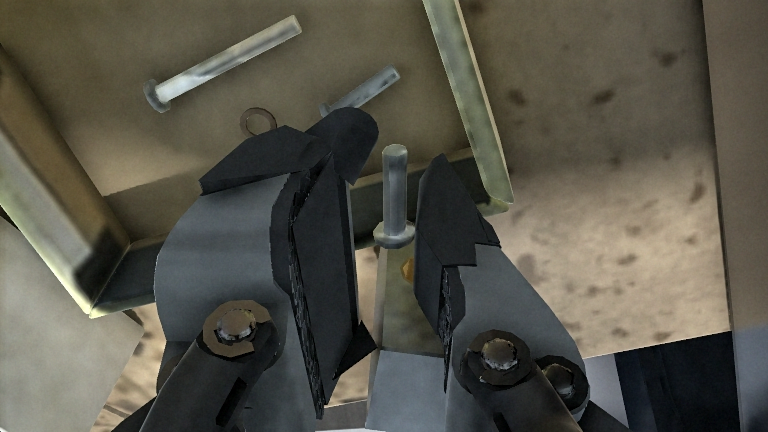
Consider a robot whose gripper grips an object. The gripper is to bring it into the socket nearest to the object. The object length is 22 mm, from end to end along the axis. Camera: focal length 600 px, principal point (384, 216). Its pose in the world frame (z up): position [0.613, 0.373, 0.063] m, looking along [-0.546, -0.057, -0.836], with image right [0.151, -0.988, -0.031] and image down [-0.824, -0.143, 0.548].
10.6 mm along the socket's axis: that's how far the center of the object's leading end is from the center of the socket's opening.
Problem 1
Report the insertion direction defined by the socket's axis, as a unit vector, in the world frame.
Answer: [-1.00, -0.01, 0.00]
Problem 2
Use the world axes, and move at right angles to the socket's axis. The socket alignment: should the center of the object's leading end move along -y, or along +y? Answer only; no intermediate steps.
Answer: -y
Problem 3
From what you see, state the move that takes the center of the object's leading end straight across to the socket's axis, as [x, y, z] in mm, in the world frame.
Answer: [0.1, -9.7, -2.6]
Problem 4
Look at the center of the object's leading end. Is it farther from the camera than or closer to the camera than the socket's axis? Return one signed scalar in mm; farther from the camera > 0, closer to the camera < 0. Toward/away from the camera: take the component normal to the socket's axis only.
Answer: -3.9
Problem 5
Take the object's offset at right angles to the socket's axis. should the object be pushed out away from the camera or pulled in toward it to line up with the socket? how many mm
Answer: pushed out away from the camera, 3.9 mm
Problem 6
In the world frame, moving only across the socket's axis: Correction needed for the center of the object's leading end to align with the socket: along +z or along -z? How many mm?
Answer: 2.6 mm -z
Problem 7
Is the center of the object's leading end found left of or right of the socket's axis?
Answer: Left
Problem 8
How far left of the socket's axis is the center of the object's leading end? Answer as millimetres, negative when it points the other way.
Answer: 9.3
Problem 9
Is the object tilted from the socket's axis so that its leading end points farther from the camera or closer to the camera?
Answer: Farther
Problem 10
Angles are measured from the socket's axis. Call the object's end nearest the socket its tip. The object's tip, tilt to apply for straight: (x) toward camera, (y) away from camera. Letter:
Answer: x
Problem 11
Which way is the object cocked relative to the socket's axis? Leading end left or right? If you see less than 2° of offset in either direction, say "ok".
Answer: Right
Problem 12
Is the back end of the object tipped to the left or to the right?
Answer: left
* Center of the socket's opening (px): (428, 271)
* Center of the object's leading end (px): (394, 236)
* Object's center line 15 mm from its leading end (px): (394, 181)
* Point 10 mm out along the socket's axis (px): (436, 237)
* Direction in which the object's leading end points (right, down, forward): [0.01, 0.78, 0.63]
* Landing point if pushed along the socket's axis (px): (387, 272)
